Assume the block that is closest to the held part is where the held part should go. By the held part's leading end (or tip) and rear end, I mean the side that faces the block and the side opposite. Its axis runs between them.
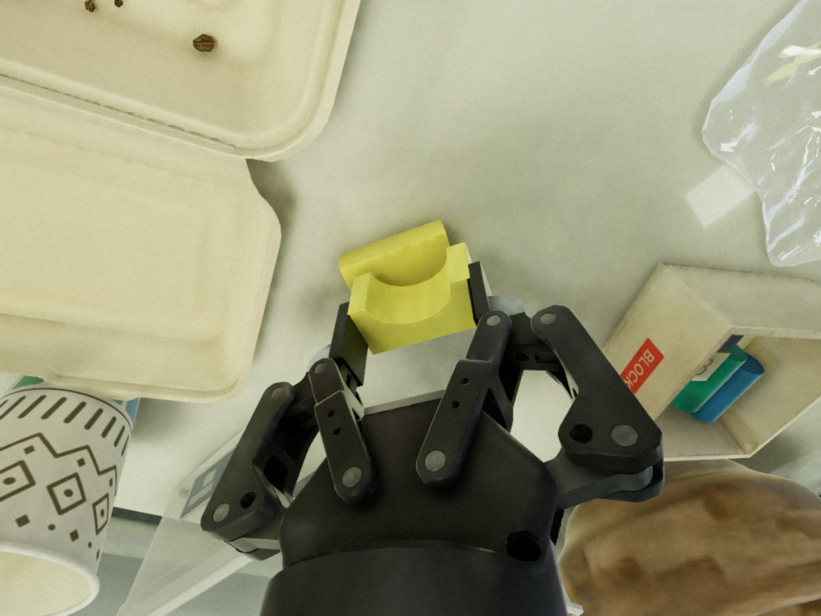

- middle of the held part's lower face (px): (417, 281)
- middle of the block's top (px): (400, 272)
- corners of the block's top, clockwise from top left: (338, 269), (446, 231), (458, 274), (358, 308)
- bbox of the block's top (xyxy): [338, 231, 458, 308]
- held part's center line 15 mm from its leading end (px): (417, 300)
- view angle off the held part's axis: 36°
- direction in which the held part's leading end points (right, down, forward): [0.02, -0.64, 0.77]
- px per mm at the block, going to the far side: 1.5
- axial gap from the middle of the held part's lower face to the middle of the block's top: 13.4 mm
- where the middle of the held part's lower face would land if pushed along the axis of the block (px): (413, 267)
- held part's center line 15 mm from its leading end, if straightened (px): (423, 299)
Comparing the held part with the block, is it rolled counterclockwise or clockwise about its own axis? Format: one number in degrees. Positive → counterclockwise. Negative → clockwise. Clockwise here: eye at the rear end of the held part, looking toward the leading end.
5
